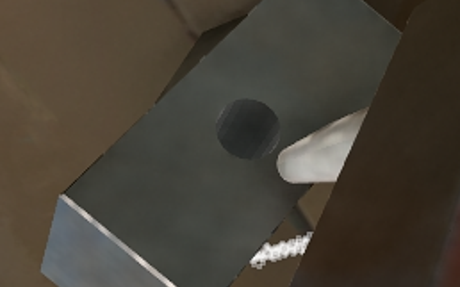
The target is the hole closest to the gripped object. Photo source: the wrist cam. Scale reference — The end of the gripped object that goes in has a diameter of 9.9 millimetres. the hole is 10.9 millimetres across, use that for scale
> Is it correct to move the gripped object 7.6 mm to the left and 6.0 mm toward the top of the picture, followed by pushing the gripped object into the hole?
Not yet. Swing the gripped object's rear end 14 deg to the left and 10 deg toward the top of the picture, pivoting on its leading end. Then make that move, and slide it straight in.
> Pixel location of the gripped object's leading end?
(293, 164)
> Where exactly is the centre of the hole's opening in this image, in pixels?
(248, 128)
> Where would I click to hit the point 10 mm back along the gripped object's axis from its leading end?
(323, 156)
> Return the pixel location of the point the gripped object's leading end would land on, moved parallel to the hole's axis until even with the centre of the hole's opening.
(289, 169)
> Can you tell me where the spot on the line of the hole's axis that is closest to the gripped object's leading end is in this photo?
(251, 123)
